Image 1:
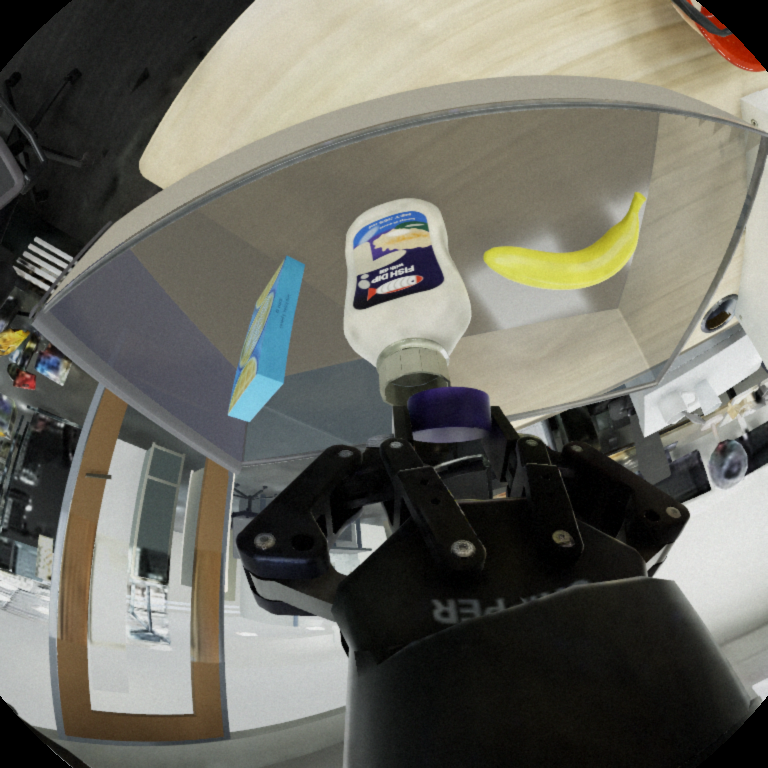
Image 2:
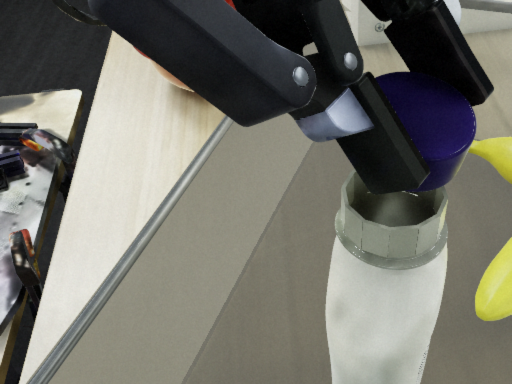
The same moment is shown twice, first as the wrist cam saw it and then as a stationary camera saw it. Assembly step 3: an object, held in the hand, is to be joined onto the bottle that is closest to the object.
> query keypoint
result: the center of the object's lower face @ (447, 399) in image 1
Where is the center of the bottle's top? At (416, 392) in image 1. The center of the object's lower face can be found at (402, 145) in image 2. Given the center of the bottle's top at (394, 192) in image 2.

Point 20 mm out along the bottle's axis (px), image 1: (420, 427)
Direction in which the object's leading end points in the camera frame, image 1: [0.01, -0.94, 0.33]
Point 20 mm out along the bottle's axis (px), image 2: (398, 147)
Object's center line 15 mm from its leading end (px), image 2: (414, 117)
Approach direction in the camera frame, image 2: [0.09, 0.73, 0.68]
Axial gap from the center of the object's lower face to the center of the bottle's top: 8.7 mm
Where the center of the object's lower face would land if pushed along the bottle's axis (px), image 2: (400, 164)
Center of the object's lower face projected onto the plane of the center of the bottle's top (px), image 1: (445, 385)

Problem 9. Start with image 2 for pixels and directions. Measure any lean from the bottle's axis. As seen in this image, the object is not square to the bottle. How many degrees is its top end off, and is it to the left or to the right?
11 degrees, to the right

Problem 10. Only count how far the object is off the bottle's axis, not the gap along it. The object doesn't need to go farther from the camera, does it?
No, it doesn't.

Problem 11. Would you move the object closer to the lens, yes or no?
Yes

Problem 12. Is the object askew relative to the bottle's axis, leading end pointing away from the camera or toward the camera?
Away
